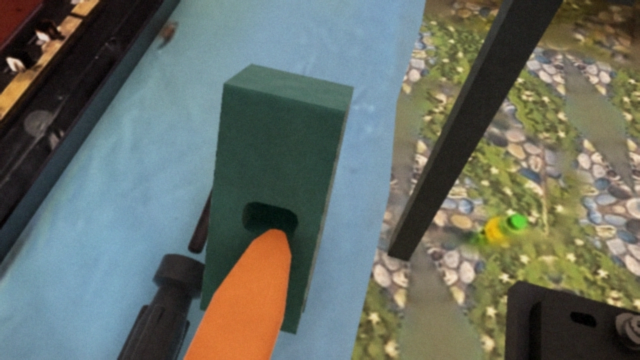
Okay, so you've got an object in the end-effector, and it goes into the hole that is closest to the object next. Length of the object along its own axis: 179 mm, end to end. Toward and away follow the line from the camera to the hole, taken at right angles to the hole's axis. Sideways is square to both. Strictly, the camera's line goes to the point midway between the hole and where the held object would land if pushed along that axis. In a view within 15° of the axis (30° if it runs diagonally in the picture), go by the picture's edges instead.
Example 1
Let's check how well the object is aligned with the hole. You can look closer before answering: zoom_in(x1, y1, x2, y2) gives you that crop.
zoom_in(200, 160, 400, 360)
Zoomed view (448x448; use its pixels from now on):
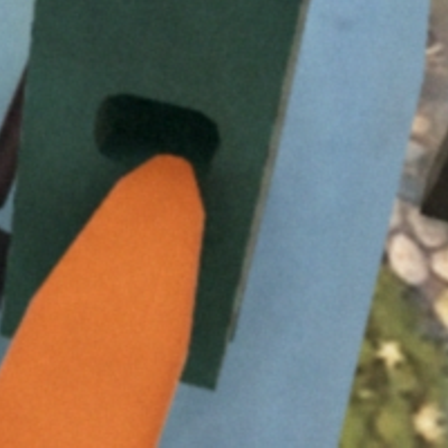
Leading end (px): [171, 171]
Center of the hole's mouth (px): [156, 137]
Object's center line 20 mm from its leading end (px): [129, 277]
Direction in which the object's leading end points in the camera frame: [0.16, -0.49, 0.86]
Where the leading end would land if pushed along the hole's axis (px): [172, 169]
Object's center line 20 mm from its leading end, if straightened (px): [131, 264]
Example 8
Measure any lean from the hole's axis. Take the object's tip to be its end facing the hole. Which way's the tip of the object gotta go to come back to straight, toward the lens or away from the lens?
Away
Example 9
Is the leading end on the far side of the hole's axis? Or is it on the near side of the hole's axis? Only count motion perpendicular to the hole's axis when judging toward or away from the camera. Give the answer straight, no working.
Far side
